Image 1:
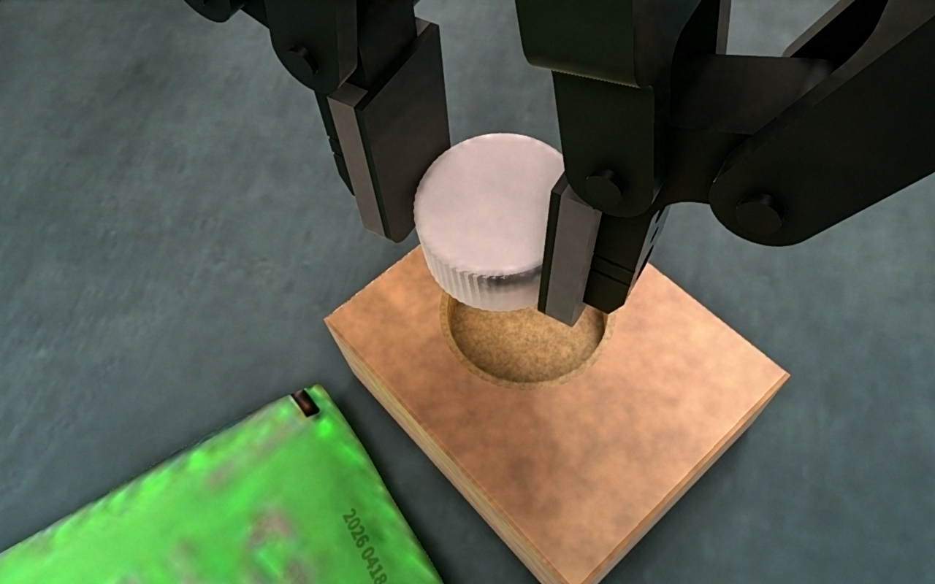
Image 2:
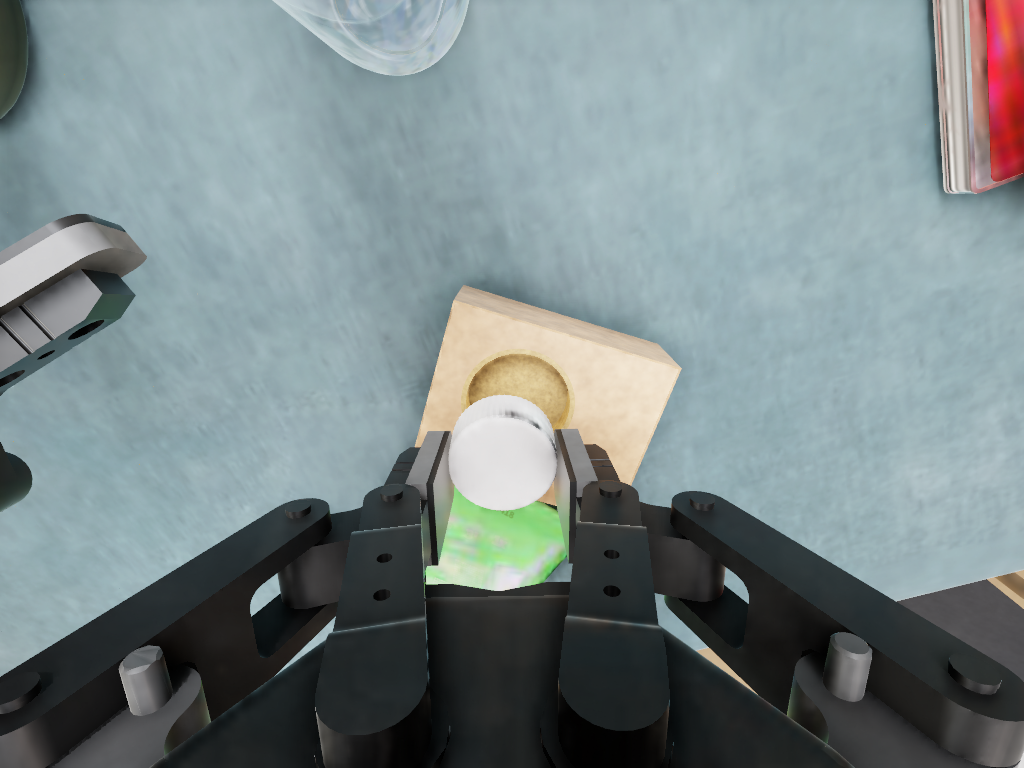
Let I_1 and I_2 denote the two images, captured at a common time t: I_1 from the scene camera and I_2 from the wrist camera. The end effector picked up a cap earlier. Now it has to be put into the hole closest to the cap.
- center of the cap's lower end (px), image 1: [502, 242]
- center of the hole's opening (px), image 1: [526, 307]
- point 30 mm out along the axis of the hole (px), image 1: [525, 237]
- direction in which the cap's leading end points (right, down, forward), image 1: [0.09, 0.43, 0.90]
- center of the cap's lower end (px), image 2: [503, 439]
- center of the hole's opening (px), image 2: [517, 403]
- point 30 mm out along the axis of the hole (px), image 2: [517, 439]
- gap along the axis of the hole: 2.67 cm
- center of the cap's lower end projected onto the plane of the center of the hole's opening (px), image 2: [505, 407]
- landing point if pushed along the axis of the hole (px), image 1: [506, 304]
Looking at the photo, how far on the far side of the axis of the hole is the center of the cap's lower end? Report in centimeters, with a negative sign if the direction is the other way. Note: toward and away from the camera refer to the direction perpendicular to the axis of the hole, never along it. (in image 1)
0.11
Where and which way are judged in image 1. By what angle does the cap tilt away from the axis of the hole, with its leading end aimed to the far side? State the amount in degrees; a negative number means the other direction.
3.5
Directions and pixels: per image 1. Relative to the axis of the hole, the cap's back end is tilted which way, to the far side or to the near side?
near side
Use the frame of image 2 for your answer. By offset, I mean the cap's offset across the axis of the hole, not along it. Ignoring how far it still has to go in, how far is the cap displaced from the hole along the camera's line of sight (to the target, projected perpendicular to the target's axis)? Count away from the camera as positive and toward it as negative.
+1.6 mm
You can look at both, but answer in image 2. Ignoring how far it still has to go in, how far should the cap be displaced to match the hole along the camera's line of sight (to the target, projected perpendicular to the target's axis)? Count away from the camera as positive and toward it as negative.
-1.6 mm
